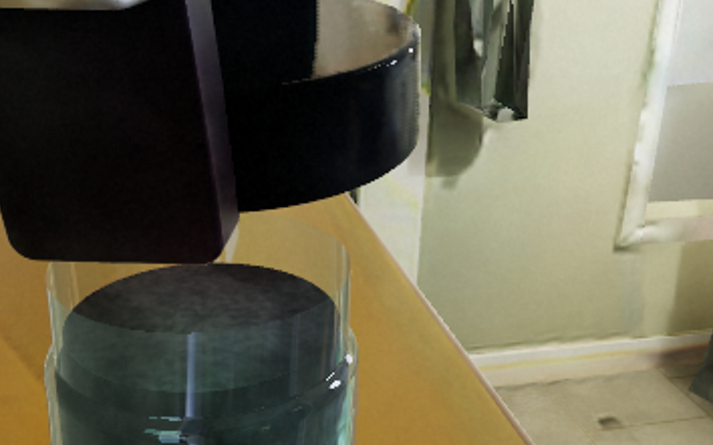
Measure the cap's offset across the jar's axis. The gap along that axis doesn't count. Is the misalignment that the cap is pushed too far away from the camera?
No
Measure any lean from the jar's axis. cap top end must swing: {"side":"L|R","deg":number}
{"side":"R","deg":4}
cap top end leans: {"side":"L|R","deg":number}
{"side":"L","deg":4}
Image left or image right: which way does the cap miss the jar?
Image right
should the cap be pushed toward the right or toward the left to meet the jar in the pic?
toward the left
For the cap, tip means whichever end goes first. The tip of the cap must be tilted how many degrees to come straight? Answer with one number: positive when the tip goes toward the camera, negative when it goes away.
+6°
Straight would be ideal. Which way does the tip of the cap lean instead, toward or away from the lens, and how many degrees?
Away from the lens, 6°
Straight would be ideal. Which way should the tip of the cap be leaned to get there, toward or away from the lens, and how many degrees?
Toward the lens, 6°
